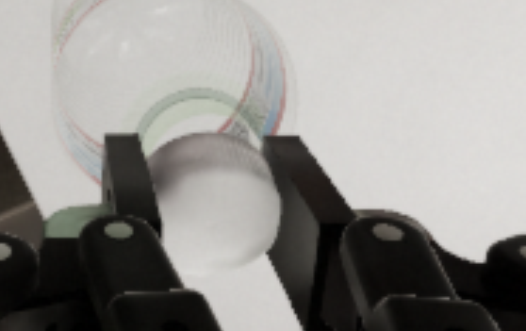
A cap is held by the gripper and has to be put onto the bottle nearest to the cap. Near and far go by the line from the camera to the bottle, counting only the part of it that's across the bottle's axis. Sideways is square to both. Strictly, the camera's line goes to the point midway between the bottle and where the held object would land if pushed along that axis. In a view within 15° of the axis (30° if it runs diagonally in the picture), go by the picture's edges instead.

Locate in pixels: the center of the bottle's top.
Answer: (197, 152)

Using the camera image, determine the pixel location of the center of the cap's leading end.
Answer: (202, 189)

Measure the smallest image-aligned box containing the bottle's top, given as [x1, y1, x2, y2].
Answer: [131, 89, 264, 213]

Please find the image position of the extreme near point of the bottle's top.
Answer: (171, 95)

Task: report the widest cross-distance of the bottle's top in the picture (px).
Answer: 133 px

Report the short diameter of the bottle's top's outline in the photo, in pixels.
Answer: 120 px

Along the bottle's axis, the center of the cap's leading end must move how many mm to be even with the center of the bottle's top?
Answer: 14.0 mm

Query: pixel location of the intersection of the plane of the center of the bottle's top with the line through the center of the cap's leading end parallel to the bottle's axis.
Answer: (190, 163)

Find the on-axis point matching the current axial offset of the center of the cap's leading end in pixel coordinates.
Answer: (209, 177)

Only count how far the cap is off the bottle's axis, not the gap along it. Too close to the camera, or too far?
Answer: Too far.

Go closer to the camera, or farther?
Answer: Closer.

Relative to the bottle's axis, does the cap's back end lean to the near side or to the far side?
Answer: far side

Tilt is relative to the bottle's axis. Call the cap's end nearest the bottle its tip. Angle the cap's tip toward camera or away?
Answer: away
